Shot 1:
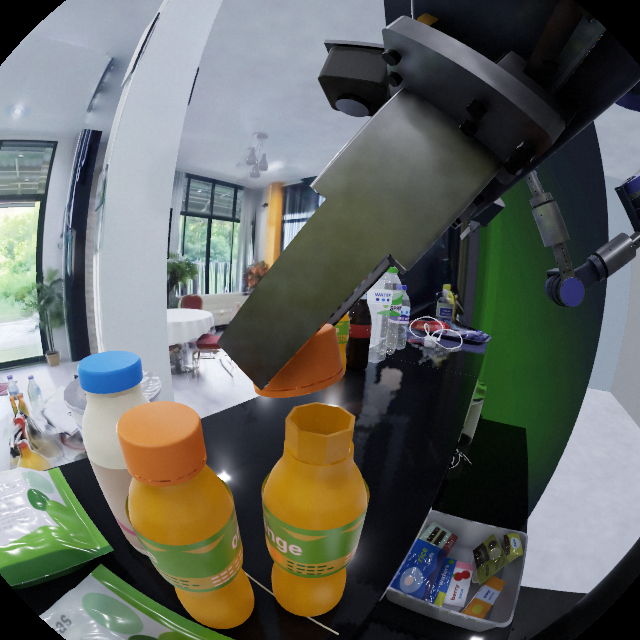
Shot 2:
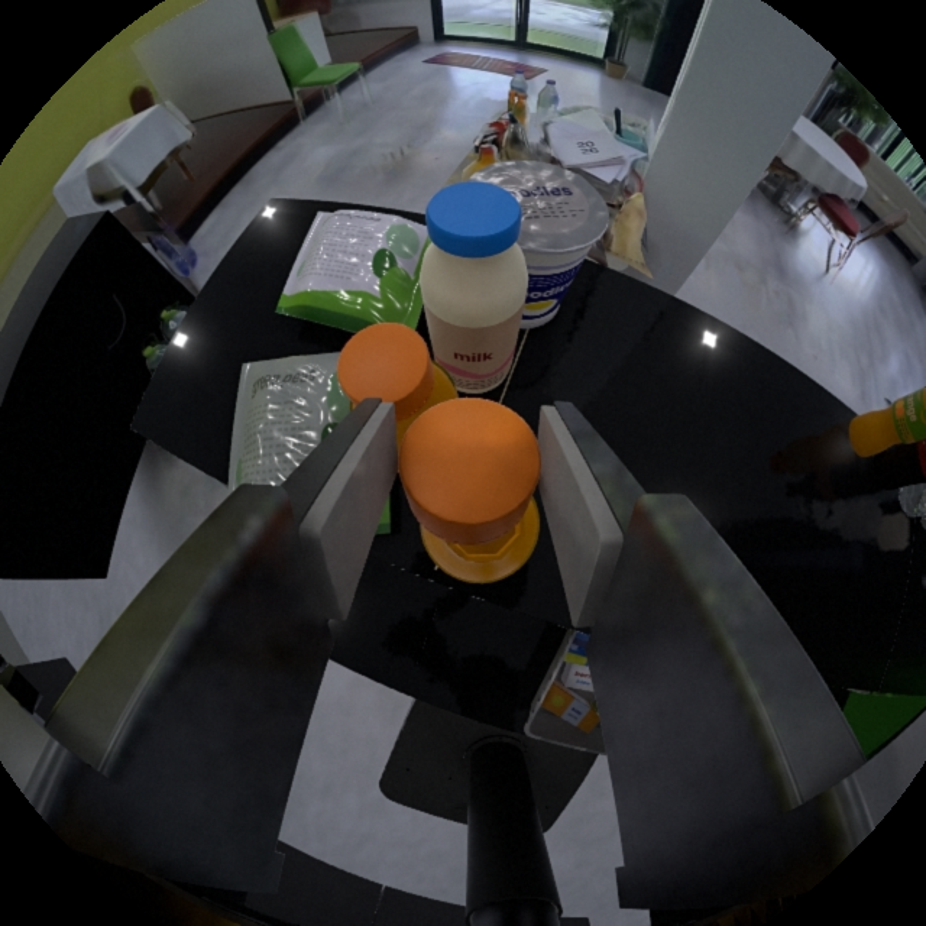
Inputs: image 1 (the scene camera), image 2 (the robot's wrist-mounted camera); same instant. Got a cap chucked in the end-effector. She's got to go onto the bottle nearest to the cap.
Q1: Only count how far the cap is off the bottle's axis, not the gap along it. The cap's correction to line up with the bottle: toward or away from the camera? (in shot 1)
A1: Away
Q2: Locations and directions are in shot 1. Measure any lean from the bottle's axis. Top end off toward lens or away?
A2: away
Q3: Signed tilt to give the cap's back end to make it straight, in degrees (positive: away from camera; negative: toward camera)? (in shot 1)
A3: -5°
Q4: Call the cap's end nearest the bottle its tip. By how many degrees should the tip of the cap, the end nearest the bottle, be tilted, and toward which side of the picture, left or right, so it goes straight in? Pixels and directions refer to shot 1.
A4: 14° to the left
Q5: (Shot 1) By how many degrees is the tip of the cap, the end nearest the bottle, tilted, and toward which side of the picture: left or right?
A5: 14° to the right
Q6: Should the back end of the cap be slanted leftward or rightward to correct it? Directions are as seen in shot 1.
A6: It should be slanted rightward.
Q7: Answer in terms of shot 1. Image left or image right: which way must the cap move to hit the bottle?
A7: Image right
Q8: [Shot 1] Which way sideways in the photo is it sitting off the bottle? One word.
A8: left
